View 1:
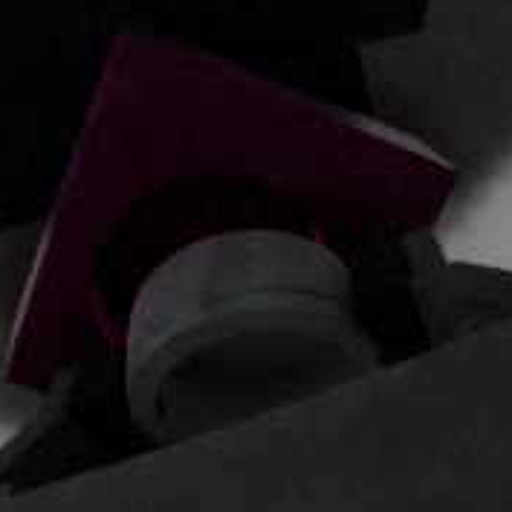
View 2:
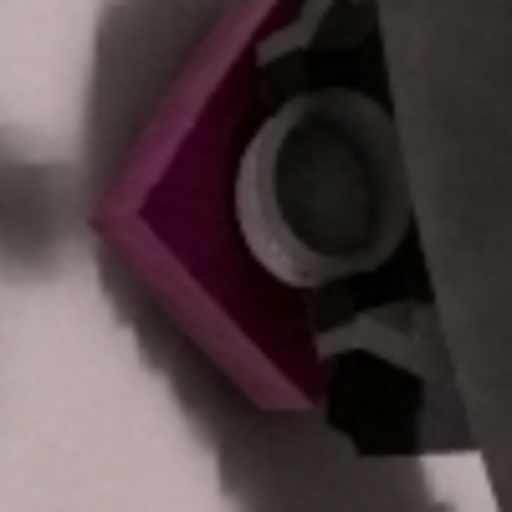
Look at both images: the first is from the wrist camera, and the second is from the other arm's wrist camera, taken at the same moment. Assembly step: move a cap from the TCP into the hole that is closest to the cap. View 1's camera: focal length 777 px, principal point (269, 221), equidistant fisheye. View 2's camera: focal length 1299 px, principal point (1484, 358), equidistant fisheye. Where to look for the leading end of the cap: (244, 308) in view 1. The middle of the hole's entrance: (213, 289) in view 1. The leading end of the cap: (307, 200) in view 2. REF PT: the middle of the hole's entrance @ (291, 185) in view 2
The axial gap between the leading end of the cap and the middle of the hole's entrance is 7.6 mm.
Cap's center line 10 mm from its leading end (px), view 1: (251, 353)
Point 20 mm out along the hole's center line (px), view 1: (229, 347)
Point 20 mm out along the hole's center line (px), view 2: (345, 176)
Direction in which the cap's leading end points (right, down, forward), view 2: [-0.95, 0.13, 0.29]
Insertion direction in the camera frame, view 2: [-1.00, 0.03, -0.03]
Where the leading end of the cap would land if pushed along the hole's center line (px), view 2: (287, 203)
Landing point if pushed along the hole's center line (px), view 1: (237, 288)
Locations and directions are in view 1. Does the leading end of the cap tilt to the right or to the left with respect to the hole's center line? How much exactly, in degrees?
6° right
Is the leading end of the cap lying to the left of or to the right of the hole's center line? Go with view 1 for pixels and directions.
Right
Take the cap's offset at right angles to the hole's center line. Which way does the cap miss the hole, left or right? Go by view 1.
right
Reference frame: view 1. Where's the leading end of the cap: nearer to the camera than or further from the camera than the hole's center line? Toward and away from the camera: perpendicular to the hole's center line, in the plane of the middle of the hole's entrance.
Further
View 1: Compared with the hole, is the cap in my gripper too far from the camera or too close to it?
It's too far from the camera.
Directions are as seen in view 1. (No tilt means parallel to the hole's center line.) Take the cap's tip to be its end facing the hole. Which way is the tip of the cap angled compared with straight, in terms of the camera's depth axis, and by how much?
Toward the camera, 18°
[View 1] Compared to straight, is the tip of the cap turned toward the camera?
Yes
